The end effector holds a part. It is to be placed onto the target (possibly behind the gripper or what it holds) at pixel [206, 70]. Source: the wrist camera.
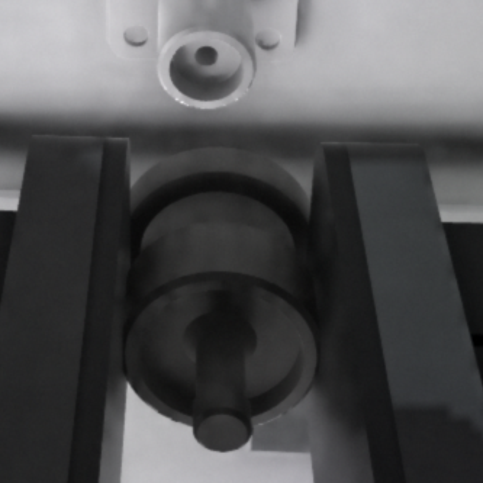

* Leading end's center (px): (216, 225)
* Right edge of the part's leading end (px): (315, 224)
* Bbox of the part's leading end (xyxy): [119, 143, 314, 303]
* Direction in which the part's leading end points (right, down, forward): [0.08, -0.44, 0.89]
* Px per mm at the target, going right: 12.0
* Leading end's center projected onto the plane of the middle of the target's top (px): (213, 112)
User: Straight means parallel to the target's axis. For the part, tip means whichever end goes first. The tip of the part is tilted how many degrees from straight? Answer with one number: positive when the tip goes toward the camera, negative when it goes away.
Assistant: -4°
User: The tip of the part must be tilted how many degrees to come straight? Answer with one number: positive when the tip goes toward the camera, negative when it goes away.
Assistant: +4°
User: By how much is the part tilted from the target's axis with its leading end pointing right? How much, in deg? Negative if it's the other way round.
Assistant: 0
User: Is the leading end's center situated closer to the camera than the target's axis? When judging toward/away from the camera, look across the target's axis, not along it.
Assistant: No
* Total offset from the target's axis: 4.3 mm
